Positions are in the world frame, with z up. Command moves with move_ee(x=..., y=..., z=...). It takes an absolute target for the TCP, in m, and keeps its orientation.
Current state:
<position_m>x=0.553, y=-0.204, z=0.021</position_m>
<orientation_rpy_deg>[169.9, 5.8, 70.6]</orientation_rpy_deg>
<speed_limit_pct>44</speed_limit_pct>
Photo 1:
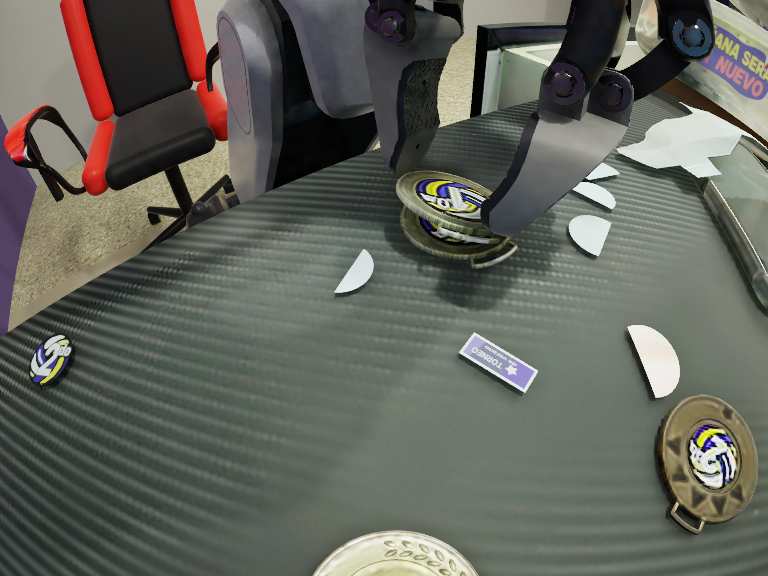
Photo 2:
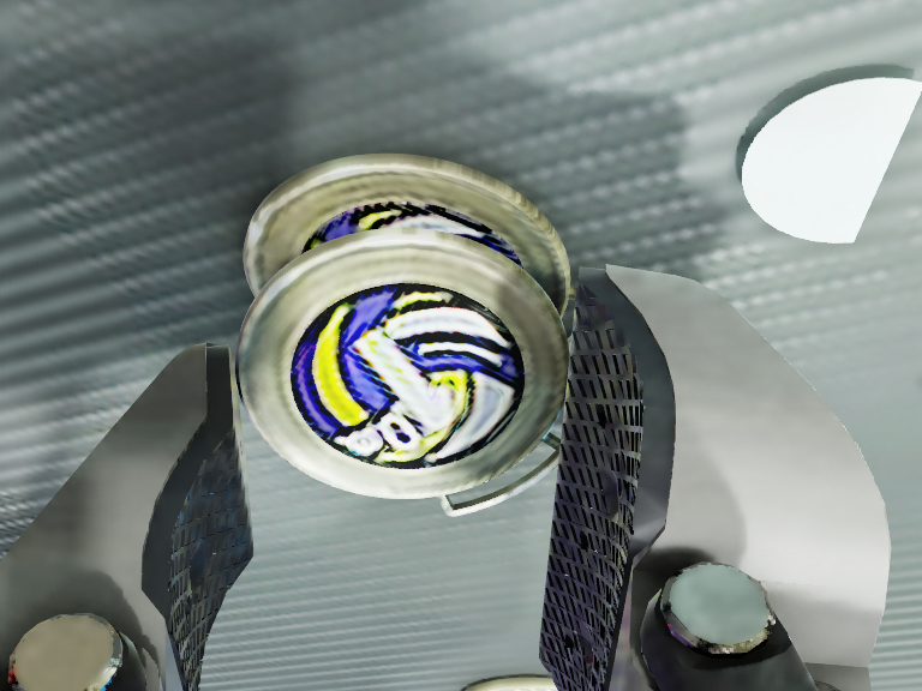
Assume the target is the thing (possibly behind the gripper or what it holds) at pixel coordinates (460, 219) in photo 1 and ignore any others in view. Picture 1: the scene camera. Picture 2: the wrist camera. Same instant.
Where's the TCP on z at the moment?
0.021 m
